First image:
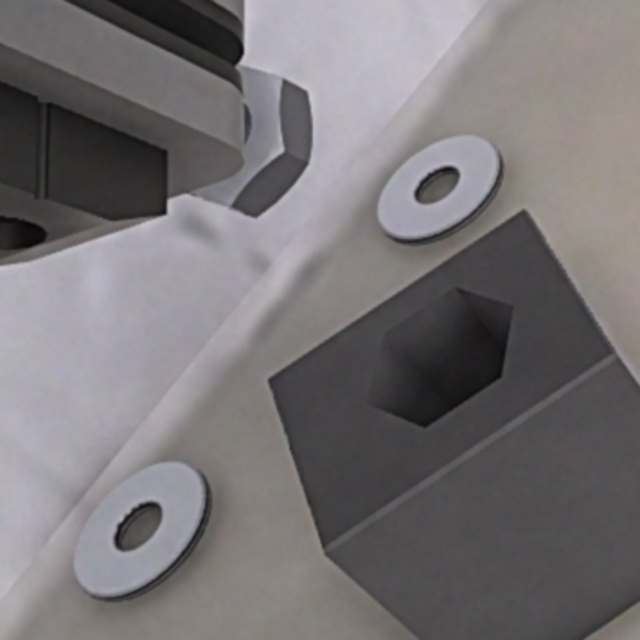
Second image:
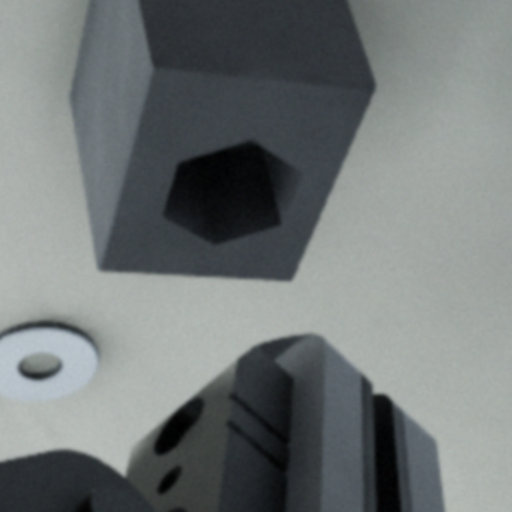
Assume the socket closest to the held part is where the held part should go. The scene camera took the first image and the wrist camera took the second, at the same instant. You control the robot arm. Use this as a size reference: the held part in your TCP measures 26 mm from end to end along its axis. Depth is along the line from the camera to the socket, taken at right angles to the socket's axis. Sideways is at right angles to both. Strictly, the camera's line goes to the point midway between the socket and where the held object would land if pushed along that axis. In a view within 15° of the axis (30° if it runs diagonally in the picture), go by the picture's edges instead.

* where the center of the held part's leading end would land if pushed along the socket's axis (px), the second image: (248, 192)
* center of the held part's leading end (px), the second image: (296, 381)
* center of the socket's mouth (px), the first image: (440, 354)
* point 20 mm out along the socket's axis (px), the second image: (263, 323)
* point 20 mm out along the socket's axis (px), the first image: (327, 221)
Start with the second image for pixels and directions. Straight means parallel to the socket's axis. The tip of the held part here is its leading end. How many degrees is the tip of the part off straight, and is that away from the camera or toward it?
22°, away from the camera
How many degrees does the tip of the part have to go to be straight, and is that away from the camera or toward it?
22°, toward the camera
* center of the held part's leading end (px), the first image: (259, 148)
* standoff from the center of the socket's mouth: 28.7 mm
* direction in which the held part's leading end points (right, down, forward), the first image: [0.45, 0.25, 0.86]
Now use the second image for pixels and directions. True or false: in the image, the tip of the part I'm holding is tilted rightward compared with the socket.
True
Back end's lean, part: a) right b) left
b
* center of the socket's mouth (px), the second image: (232, 194)
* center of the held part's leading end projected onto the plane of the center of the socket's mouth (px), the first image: (429, 347)
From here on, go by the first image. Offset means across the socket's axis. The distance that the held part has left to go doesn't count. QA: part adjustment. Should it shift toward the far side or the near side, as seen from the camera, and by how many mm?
Near side, 2.0 mm
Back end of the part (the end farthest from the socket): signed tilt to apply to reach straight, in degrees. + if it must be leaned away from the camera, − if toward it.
15°
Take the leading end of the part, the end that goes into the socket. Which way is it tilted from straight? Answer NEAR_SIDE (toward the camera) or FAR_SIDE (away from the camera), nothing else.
FAR_SIDE
